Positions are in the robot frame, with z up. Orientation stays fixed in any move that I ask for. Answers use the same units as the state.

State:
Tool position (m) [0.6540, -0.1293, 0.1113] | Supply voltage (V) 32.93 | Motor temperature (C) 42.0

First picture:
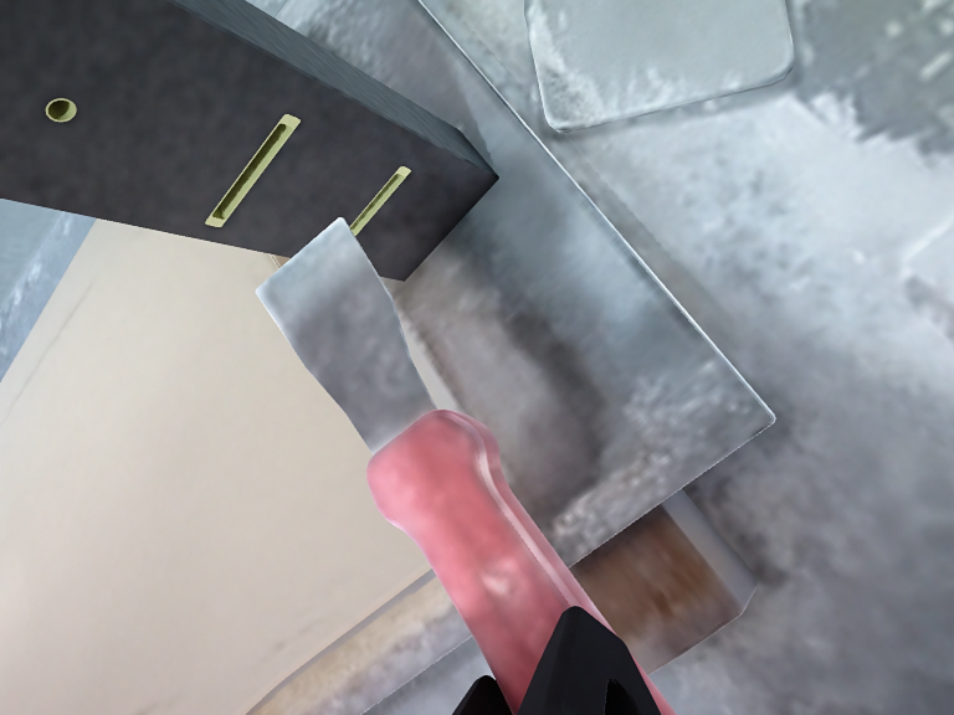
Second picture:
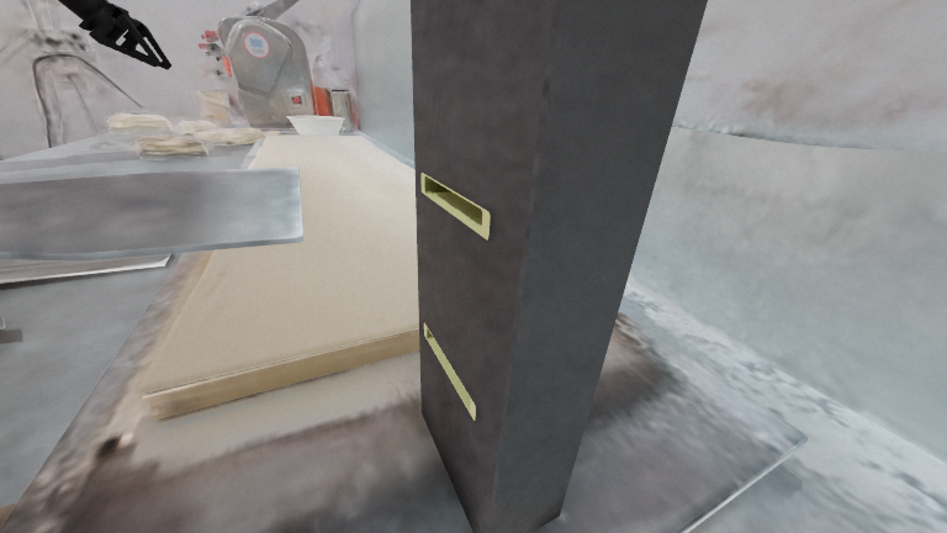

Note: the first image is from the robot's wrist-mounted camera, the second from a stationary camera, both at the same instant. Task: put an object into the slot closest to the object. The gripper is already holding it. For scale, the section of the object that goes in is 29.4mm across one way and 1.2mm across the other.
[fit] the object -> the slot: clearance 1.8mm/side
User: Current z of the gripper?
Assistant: 0.1113 m
